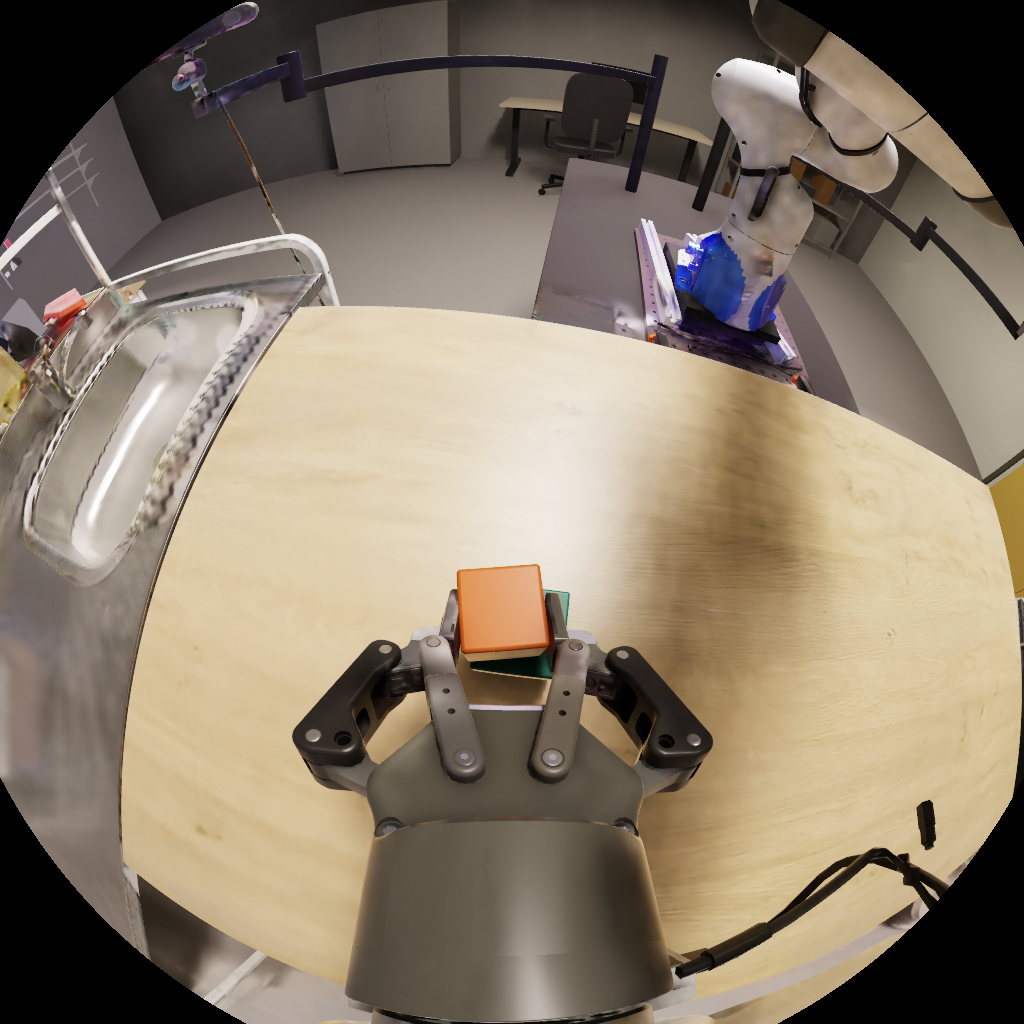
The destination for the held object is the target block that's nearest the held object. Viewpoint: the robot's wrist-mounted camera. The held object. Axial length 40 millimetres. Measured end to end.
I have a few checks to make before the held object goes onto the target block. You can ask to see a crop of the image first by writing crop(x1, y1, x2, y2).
crop(340, 510, 600, 770)
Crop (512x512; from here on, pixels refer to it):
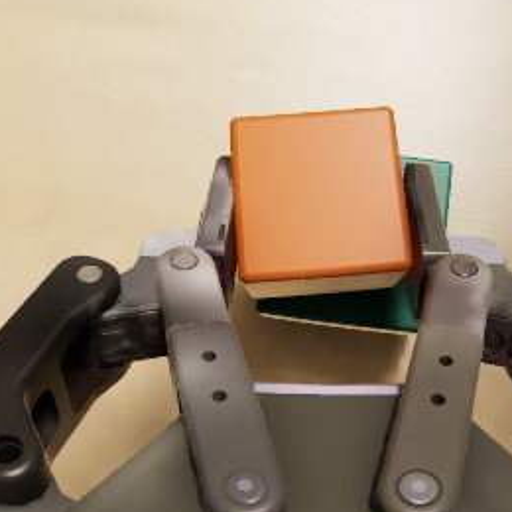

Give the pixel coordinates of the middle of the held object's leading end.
(316, 224)

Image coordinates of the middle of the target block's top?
(357, 236)

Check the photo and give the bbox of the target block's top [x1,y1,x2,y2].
[254, 137, 454, 335]

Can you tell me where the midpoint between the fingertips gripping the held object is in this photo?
(320, 188)

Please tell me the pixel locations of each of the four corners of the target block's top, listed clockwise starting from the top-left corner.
(281, 137), (454, 160), (436, 335), (254, 312)

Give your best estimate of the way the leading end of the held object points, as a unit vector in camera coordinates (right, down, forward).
[-0.04, 0.46, 0.89]

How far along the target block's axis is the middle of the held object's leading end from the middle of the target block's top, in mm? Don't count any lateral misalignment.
Unclear from nearly end-on: roughly 0 to 8 mm. A look from the side would help.

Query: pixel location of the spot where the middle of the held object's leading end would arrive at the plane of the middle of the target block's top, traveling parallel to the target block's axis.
(316, 226)

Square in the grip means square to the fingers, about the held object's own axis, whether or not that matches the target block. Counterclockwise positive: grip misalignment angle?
+6°

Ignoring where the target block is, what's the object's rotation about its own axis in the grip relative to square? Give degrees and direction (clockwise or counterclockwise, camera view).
6° counterclockwise

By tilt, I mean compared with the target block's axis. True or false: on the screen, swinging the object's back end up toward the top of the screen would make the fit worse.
True

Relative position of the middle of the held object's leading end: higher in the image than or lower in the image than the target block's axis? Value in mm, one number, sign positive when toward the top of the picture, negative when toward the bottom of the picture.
2.8

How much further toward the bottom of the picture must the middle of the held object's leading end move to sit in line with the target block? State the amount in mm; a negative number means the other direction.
2.8

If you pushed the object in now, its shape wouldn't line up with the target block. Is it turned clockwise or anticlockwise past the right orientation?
It's turned anticlockwise past it.

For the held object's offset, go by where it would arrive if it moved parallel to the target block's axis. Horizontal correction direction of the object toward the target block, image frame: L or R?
R

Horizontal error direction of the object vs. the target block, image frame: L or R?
L
